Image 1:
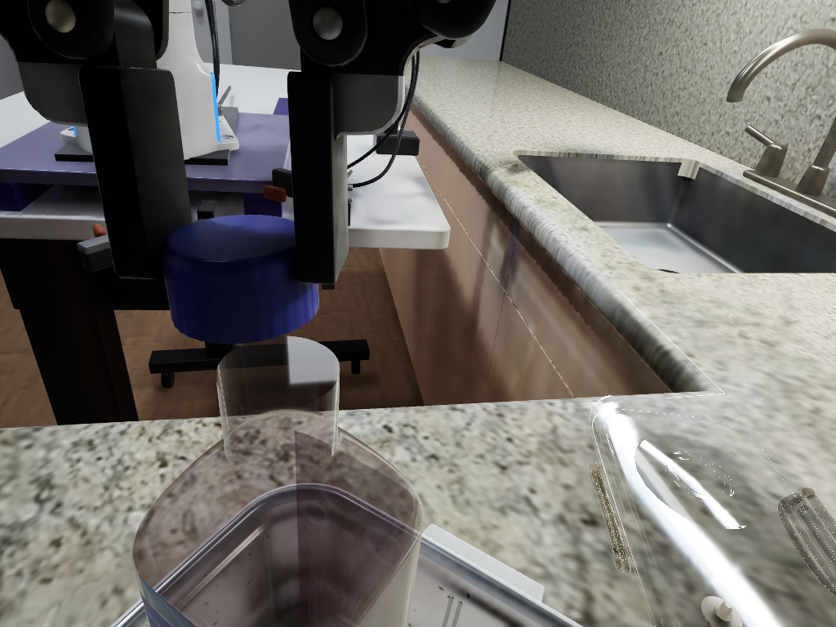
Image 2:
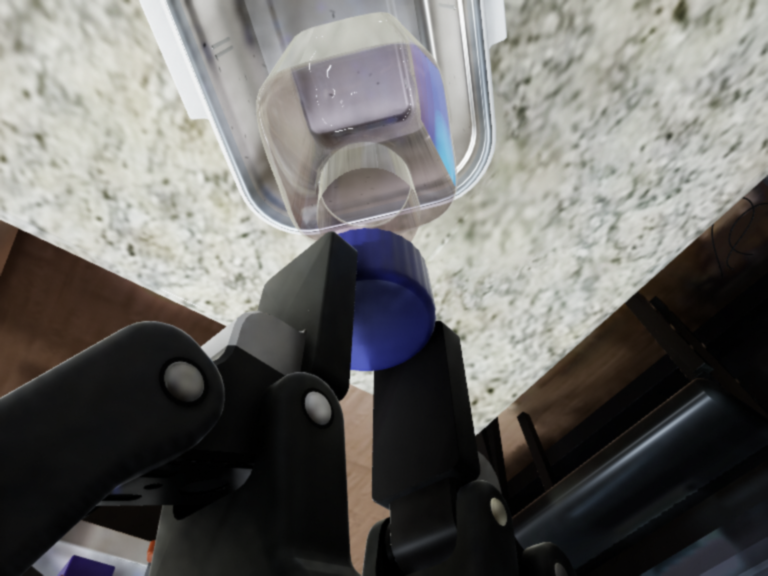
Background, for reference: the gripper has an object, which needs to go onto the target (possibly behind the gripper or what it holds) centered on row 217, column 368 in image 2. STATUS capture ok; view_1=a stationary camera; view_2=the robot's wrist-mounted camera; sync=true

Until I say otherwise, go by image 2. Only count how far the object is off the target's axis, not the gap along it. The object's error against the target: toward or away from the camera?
Away
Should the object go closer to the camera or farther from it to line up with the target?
Closer
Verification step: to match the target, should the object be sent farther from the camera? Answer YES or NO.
NO
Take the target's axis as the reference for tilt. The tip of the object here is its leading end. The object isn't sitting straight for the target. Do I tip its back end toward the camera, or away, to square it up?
Toward
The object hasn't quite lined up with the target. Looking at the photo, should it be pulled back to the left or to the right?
It should be pulled back to the right.
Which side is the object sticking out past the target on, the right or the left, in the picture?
left
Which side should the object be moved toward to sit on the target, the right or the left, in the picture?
right
